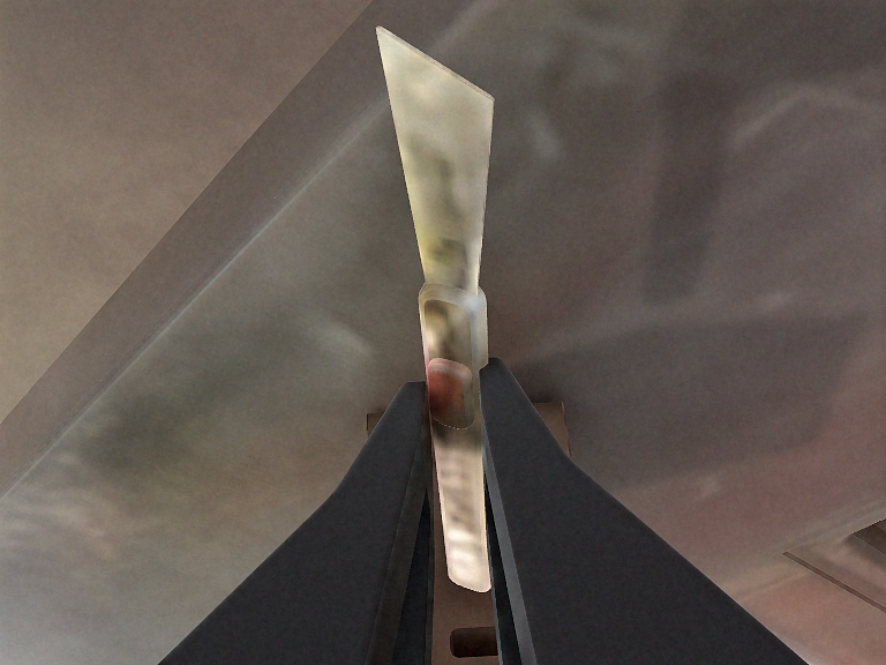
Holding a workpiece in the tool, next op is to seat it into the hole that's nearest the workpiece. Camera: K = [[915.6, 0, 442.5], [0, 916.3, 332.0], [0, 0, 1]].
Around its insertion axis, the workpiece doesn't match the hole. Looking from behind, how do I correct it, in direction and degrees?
Counter-clockwise by 23°
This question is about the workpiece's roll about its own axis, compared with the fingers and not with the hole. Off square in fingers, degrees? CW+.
+22°
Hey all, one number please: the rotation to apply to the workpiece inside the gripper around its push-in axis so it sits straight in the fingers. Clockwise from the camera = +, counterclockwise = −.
-22°
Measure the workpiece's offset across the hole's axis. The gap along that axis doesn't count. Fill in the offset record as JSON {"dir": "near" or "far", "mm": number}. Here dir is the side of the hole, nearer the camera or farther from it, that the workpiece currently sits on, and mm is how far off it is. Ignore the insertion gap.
{"dir": "far", "mm": 5.5}
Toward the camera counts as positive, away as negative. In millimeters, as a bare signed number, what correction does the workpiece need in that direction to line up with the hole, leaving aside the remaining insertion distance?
5.5
